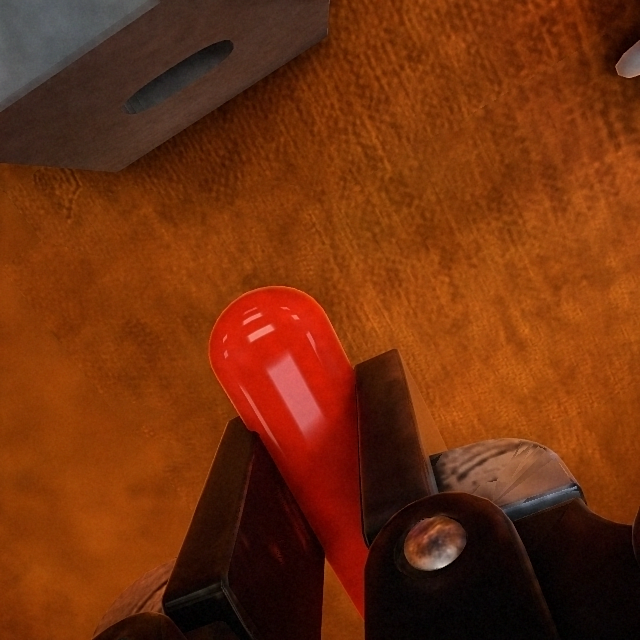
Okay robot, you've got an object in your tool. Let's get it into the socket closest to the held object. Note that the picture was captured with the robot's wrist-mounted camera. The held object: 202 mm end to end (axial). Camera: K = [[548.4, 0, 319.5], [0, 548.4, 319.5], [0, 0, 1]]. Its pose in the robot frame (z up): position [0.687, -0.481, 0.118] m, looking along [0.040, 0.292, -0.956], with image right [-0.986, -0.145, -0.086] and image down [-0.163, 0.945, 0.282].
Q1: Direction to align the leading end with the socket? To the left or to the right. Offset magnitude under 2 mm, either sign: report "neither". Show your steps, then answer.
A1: Leading end at (244, 294), socket at (178, 78)
Gap along the axis ≈ 31.2 mm
Pushed straight in, it lands at (114, 90)
Its miss has a component of 60.0 px to the left
Scale that way ≈ 7.25 px/mm
Offset = 60.0 / 7.25 = 8.3 mm
Answer: Right

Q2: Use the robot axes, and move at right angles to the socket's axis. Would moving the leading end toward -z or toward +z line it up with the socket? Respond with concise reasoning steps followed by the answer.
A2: Move to the right ≈ 8.3 mm, along [-0.75, -0.61, -0.26]
Move further from the camera ≈ 9.7 mm, along [0.20, 0.16, -0.97]
z: 8.3 × -0.26 + 9.7 × -0.97 = -11.6 mm
Answer: -z

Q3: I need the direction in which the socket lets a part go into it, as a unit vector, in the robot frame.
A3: [0.63, -0.78, 0.00]

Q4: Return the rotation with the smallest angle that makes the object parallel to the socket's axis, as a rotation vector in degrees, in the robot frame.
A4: [0, 0, 4]

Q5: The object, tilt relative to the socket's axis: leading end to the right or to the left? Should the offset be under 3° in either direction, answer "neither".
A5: Right

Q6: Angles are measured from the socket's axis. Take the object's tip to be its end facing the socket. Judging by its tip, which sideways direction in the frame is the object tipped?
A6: Right

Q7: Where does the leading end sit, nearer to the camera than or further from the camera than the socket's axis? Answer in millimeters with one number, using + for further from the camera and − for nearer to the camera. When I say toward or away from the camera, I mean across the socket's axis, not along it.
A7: -9.7

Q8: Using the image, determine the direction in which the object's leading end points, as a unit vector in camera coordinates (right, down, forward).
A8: [-0.45, -0.87, -0.21]
